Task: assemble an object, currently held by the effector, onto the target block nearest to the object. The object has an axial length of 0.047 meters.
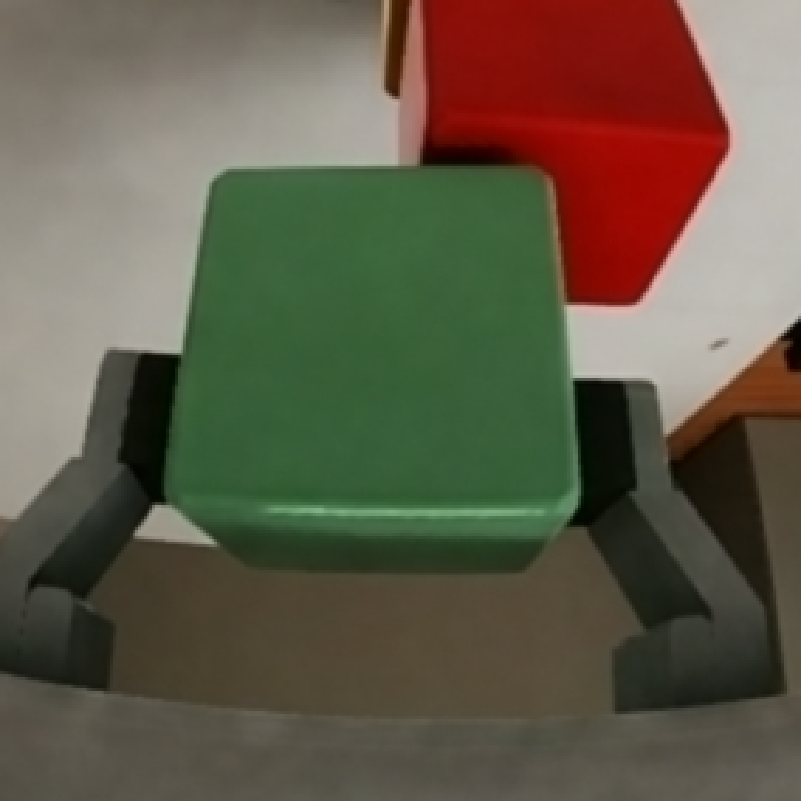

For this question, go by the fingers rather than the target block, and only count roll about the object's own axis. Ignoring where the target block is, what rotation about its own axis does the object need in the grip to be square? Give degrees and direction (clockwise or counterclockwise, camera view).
7° clockwise
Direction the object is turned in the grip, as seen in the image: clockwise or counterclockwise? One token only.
counterclockwise
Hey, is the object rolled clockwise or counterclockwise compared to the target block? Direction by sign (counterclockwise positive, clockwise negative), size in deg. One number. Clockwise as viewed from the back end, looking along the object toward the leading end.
6
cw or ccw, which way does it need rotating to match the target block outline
cw
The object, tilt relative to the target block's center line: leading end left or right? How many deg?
2° right
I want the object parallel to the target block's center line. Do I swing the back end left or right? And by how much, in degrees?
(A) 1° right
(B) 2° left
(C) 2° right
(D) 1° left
C
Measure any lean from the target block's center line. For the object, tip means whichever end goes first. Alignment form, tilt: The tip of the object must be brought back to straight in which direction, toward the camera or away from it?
The tip must be brought back 4° away from the camera.
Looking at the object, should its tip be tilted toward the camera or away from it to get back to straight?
away
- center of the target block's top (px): (554, 229)
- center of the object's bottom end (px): (386, 252)
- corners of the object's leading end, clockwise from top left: (209, 164), (551, 160), (517, 318), (266, 318)
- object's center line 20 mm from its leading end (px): (382, 367)
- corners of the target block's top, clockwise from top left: (426, 115), (740, 141), (640, 311), (397, 302)
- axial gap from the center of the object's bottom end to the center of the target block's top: 2.3 mm
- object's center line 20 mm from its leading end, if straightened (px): (385, 363)
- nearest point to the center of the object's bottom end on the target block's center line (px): (555, 241)
